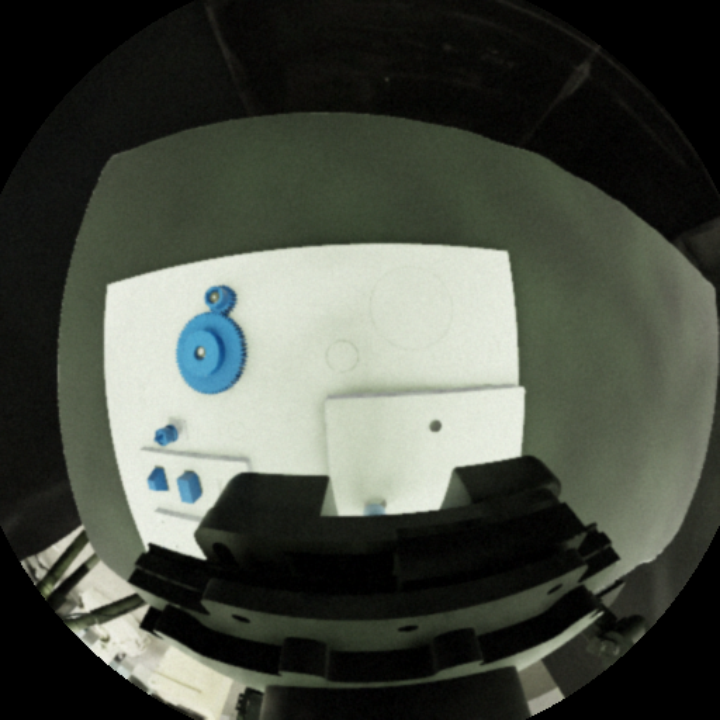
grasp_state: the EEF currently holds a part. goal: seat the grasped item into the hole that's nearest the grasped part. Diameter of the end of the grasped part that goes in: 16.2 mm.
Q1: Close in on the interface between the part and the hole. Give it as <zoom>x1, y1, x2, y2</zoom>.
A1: <zoom>310, 420, 460, 570</zoom>
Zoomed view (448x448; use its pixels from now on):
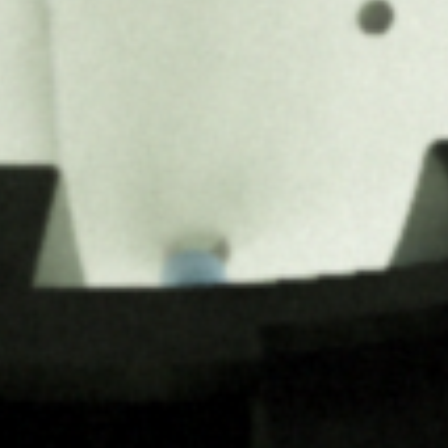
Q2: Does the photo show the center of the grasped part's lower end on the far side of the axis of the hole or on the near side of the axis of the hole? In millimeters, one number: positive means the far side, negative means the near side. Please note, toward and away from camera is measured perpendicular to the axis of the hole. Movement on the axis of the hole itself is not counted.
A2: -1.8
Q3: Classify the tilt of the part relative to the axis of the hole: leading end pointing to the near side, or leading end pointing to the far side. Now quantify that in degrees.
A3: Hard to tell from this view: probably between 6 degrees to the far side and 37 degrees to the far side. I'd look again from closer, or from another side.
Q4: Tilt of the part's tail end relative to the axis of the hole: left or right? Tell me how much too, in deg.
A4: Unclear from this view: probably between 13 degrees left and 17 degrees right. A closer look or another angle would help.
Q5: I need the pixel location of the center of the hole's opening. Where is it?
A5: [196, 254]
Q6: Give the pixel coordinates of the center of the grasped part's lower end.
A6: [193, 280]
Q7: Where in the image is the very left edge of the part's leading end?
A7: [158, 284]
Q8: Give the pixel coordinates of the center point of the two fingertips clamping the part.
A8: [196, 312]
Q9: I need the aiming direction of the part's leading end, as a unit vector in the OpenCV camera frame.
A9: [0.02, 0.26, 0.96]
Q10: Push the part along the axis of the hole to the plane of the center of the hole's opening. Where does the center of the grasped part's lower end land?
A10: [189, 249]
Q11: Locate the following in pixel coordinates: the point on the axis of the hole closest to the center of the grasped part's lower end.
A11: [201, 285]
